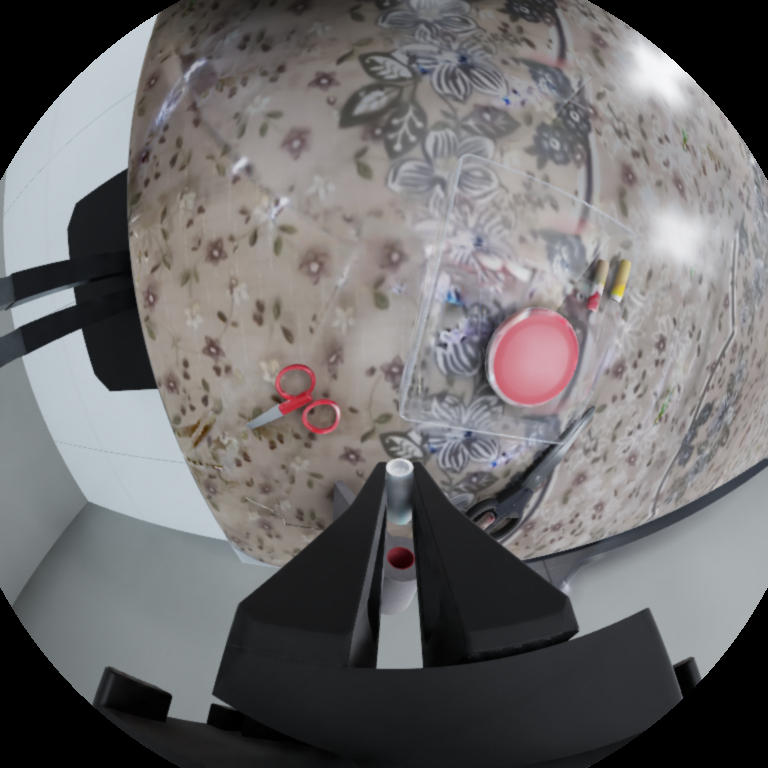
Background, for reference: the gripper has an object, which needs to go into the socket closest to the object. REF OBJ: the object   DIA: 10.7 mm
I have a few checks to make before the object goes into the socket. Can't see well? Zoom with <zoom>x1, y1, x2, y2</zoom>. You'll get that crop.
<zoom>330, 410, 520, 600</zoom>
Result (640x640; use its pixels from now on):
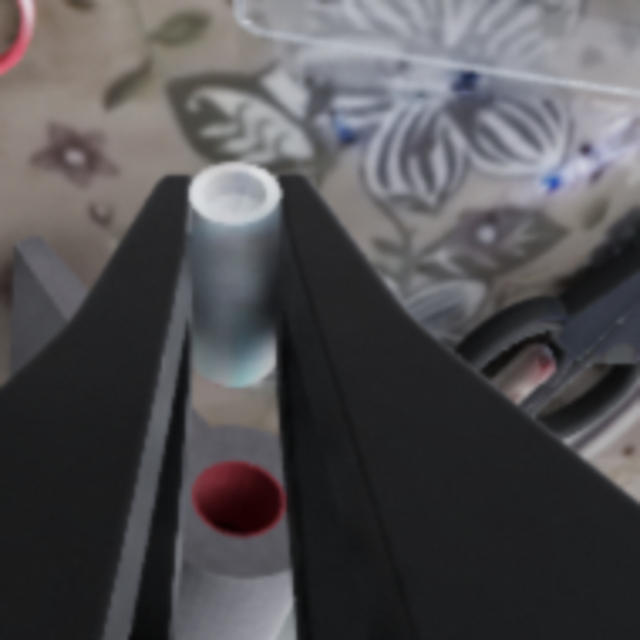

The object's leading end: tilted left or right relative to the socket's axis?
right

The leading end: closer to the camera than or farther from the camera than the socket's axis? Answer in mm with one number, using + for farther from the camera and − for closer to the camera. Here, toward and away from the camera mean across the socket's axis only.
4

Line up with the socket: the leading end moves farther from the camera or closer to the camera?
closer

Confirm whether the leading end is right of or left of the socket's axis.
left

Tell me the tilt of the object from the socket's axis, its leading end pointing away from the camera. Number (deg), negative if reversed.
5

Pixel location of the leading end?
[233, 358]

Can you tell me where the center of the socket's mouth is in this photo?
[238, 498]

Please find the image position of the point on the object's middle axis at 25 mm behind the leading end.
[234, 214]

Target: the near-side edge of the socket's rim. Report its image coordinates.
[228, 532]

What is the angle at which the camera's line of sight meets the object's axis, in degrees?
37°

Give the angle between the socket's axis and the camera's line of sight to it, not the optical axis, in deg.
34°

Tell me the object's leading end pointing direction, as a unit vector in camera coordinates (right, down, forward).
[0.03, 0.89, 0.46]

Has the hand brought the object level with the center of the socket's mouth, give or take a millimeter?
no

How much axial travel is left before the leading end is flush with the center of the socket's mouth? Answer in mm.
24 mm

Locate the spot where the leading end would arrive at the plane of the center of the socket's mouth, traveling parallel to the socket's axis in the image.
[203, 465]
